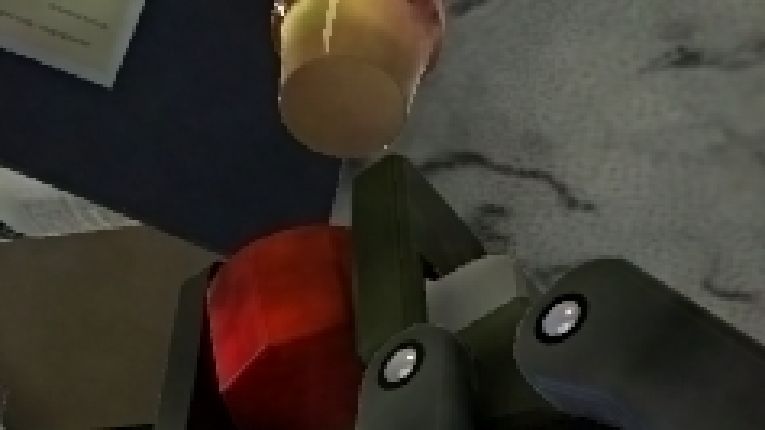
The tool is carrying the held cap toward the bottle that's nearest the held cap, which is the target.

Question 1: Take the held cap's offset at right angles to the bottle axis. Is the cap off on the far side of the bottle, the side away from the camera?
Yes

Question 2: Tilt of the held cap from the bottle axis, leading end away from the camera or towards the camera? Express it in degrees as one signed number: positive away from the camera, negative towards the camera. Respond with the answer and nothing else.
-8

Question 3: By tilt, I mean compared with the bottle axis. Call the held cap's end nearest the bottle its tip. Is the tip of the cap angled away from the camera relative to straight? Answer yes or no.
no

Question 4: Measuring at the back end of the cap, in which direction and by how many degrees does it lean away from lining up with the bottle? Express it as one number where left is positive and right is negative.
-20°

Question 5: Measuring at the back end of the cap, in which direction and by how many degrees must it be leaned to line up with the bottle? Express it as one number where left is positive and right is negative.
+20°

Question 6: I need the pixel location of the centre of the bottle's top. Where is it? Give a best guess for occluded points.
[342, 108]

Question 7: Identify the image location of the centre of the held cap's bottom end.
[302, 286]

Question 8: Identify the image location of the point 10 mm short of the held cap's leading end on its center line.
[318, 354]

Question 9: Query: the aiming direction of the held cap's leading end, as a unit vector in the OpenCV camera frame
[-0.22, -0.65, 0.72]

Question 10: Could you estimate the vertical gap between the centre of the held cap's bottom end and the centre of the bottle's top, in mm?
26.8 mm

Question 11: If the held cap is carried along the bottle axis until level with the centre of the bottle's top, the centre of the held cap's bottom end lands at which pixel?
[328, 149]
